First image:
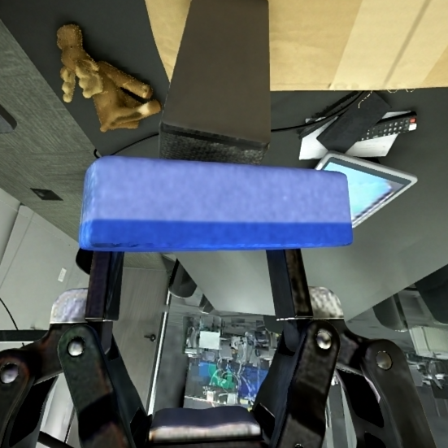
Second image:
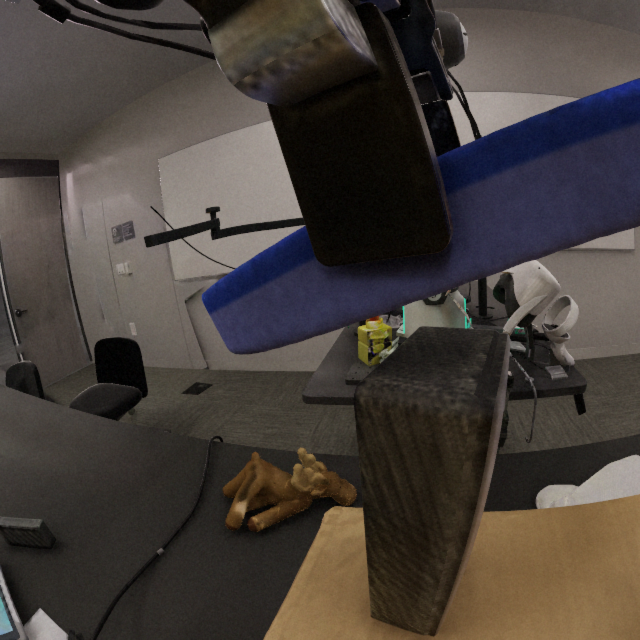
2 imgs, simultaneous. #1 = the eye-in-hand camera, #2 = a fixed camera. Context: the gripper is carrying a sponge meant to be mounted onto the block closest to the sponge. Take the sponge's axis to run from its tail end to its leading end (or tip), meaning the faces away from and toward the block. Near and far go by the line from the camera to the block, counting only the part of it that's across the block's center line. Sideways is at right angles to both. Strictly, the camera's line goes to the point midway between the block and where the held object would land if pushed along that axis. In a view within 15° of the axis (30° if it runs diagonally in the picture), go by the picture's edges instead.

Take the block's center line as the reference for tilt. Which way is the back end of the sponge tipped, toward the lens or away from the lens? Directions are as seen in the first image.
Away from the lens

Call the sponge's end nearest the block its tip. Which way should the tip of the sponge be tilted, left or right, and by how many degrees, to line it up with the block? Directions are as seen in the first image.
Right, 7 degrees

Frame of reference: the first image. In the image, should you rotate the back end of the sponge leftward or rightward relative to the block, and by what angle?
Leftward, 7°

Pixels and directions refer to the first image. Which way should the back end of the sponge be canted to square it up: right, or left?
It should be canted left.

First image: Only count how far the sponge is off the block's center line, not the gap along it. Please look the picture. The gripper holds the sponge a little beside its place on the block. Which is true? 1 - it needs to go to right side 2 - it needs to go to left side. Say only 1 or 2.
1

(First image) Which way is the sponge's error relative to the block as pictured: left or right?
Left
